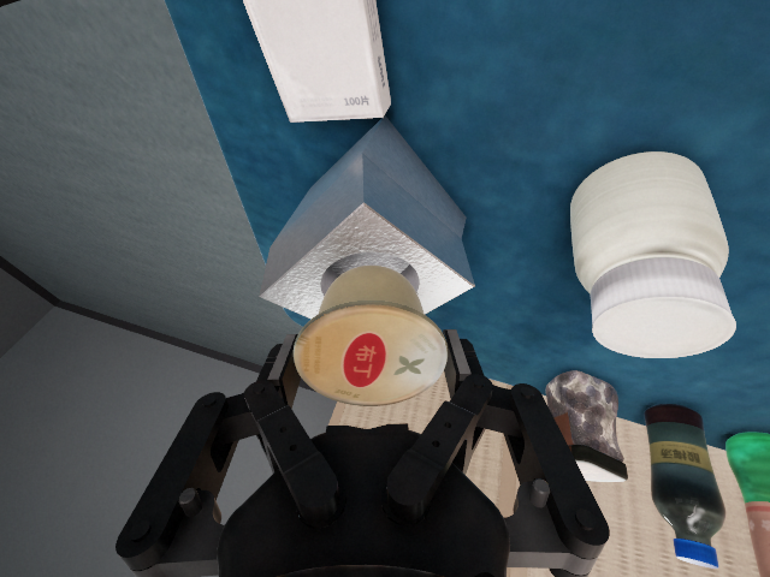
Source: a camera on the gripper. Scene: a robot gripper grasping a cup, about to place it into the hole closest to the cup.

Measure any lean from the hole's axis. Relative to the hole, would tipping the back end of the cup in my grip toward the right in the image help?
Yes
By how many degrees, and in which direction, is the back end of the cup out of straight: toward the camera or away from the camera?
14°, toward the camera
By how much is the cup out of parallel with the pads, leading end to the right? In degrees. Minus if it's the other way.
-1
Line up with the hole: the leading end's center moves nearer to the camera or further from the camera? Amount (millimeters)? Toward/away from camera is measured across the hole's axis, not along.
Nearer, 0.2 mm
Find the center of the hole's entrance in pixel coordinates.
(370, 286)
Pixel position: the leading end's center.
(371, 299)
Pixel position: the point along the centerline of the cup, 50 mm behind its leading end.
(371, 362)
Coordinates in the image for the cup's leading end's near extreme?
(370, 263)
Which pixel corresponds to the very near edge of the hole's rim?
(369, 252)
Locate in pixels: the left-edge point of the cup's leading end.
(328, 300)
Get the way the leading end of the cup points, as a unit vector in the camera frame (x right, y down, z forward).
[-0.03, -0.61, 0.79]
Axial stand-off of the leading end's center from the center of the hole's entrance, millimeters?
10.1 mm
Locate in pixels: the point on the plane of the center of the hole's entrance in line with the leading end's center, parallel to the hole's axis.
(371, 287)
